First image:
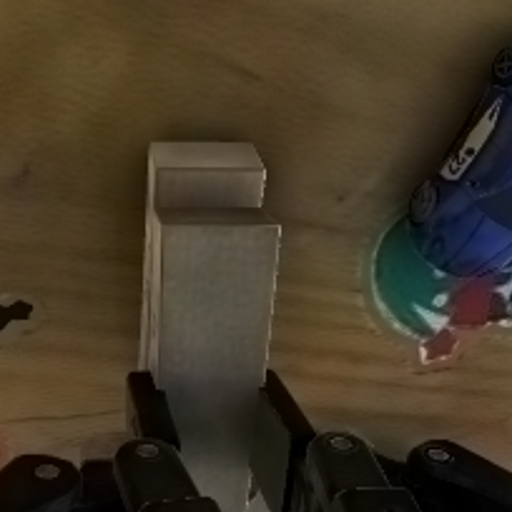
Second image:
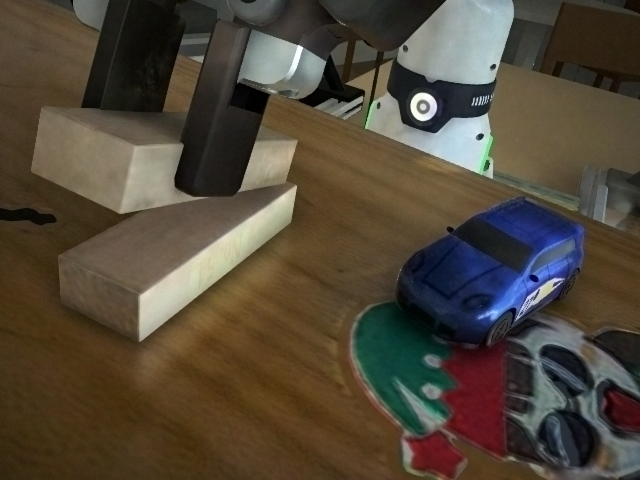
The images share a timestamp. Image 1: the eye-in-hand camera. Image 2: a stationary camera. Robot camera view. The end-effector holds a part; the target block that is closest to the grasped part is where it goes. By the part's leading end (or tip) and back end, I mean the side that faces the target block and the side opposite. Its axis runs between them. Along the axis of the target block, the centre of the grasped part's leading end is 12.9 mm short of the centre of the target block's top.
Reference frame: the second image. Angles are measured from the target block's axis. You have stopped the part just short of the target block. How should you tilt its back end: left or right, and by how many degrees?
Left, 10°

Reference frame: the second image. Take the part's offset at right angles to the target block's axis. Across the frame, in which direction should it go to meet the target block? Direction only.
right

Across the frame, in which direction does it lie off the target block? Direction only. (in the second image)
left

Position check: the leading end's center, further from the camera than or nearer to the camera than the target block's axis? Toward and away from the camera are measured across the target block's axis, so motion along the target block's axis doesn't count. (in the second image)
nearer

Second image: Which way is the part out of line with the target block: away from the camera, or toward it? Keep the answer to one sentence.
It is out of line toward the camera.

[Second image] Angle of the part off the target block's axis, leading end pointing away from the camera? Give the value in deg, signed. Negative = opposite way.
-12
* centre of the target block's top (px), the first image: [198, 304]
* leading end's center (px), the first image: [199, 358]
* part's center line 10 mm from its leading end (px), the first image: [207, 379]
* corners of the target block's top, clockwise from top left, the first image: [153, 167], [268, 168], [228, 409], [140, 412]
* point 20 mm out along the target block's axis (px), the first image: [210, 359]
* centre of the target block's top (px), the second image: [196, 214]
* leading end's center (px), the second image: [182, 179]
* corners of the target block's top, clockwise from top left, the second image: [54, 255], [233, 159], [299, 184], [140, 296]
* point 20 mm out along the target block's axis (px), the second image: [201, 148]
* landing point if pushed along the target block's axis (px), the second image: [179, 221]
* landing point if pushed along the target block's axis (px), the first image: [192, 324]

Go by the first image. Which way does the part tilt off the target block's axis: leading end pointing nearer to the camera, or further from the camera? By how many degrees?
further, 14°
